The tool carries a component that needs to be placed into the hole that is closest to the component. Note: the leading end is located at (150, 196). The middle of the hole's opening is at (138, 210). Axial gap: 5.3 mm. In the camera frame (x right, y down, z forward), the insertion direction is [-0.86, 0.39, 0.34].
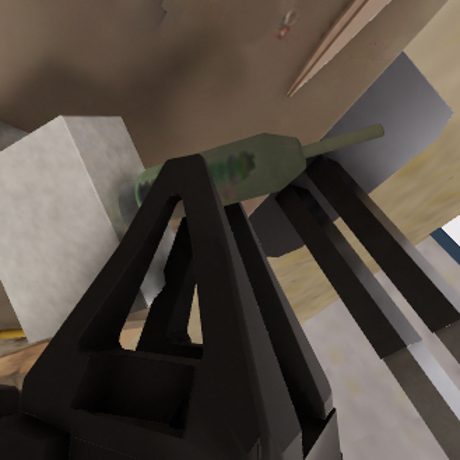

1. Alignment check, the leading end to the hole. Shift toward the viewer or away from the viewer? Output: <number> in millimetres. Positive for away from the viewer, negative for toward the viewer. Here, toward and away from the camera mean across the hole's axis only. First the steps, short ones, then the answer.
Leading end at (150, 196), hole at (138, 210)
Gap along the axis ≈ 5.3 mm
Pushed straight in, it lands at (139, 201)
Its miss has a component of 4.2 px away from the viewer
Scale that way ≈ 1.32 px/mm
Offset = 4.2 / 1.32 = 3.2 mm
Answer: -3.2
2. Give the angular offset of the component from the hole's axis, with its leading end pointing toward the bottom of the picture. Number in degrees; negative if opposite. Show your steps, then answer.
Leading end at (150, 196)
50 mm back along its center line: (273, 161)
If it were straight, that would be at (268, 144)
The difference has a component of 16.7 px toward the bottom of the picture
At about 2.98 px/mm, that's 16.7 / 2.98 = 5.6 mm
Its rear end leans asin(5.6 / 50) = 6° that way, so its leading end points toward the top of the picture
Answer: -6
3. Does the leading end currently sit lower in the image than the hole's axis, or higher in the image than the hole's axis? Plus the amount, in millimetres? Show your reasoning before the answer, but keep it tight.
Leading end at (150, 196), hole at (138, 210)
Gap along the axis ≈ 5.3 mm
Pushed straight in, it lands at (139, 201)
Its miss has a component of 7.6 px toward the top of the picture
Scale that way ≈ 2.54 px/mm
Offset = 7.6 / 2.54 = 3.0 mm
Answer: Higher, 3.0 mm
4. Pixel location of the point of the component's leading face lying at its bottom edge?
(157, 221)
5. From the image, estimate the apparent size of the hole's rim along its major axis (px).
61 px
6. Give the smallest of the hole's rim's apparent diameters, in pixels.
32 px
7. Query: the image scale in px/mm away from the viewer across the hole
1.4
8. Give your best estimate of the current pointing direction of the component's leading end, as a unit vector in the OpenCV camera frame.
[-0.87, 0.28, 0.41]
